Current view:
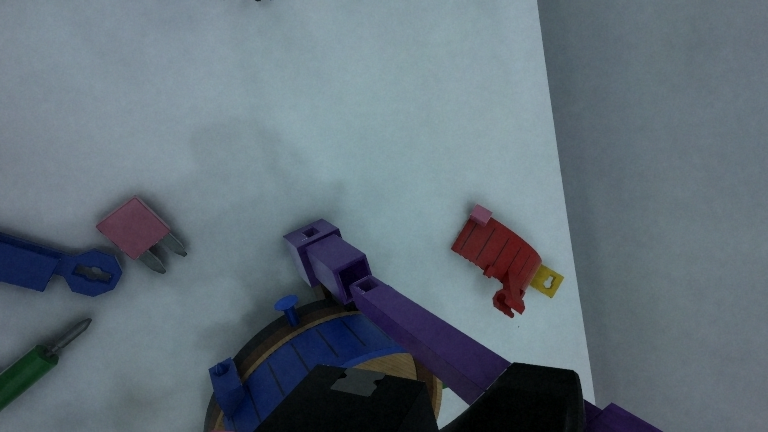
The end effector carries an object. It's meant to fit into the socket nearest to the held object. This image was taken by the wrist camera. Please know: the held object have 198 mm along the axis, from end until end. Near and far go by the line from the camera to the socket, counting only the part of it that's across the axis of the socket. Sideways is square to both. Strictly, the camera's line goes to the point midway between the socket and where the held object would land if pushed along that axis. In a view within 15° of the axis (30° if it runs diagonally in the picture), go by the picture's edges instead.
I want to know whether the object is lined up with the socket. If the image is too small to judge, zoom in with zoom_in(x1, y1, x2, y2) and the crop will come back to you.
zoom_in(310, 230, 420, 340)
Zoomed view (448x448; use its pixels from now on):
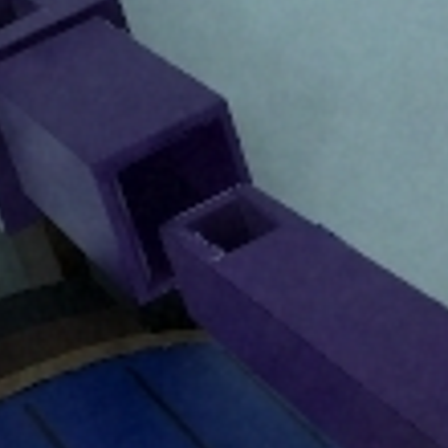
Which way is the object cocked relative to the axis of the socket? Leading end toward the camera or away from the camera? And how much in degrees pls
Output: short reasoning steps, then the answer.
If it were straight, the object would be seen about 35° from end-on
It's seen about 29° from end-on
Its back end leans 35 - 29 = 6° toward the camera, so its leading end points away from the camera
Final answer: Away, 6°
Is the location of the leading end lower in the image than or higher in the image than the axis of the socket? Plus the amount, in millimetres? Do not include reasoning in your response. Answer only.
Lower, 2.4 mm
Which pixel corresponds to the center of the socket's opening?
[184, 202]
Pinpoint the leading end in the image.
[204, 238]
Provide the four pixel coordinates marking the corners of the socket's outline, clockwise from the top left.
[110, 171], [218, 117], [253, 230], [149, 286]
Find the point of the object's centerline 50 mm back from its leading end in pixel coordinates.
[354, 349]
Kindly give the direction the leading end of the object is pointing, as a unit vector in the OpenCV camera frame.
[-0.44, -0.13, 0.89]
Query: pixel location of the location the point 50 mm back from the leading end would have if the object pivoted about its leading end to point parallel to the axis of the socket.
[372, 376]
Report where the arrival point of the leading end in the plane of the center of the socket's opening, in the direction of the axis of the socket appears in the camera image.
[175, 213]
